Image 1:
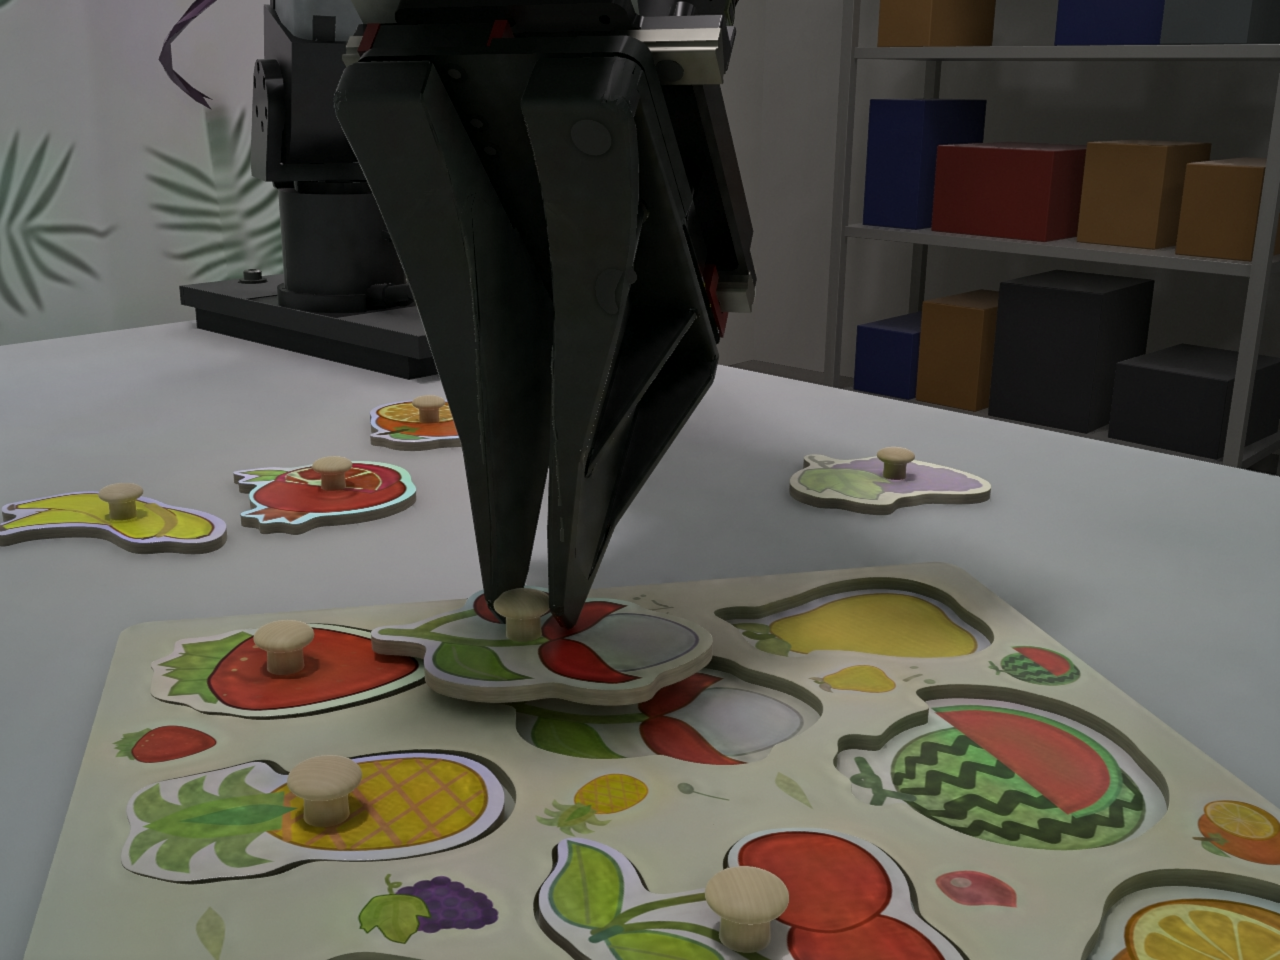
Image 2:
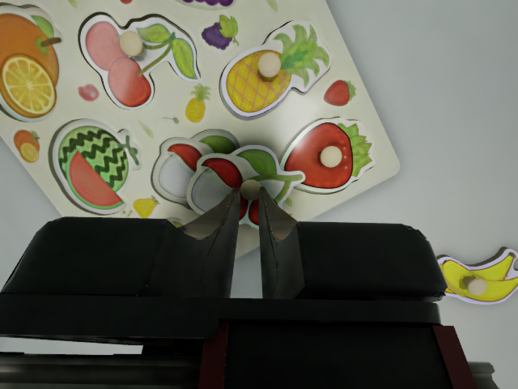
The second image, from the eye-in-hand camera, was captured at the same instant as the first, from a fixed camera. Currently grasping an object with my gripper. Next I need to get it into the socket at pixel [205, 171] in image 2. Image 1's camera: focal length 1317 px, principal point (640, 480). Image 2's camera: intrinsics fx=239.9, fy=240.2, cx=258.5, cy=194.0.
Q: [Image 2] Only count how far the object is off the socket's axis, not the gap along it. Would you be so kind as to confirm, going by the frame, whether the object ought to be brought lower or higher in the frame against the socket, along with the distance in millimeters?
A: Higher, 9.0 mm
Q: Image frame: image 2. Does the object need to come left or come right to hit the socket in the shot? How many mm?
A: Left, 26.4 mm
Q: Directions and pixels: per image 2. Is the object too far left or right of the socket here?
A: right
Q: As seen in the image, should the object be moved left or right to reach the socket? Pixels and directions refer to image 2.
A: Left
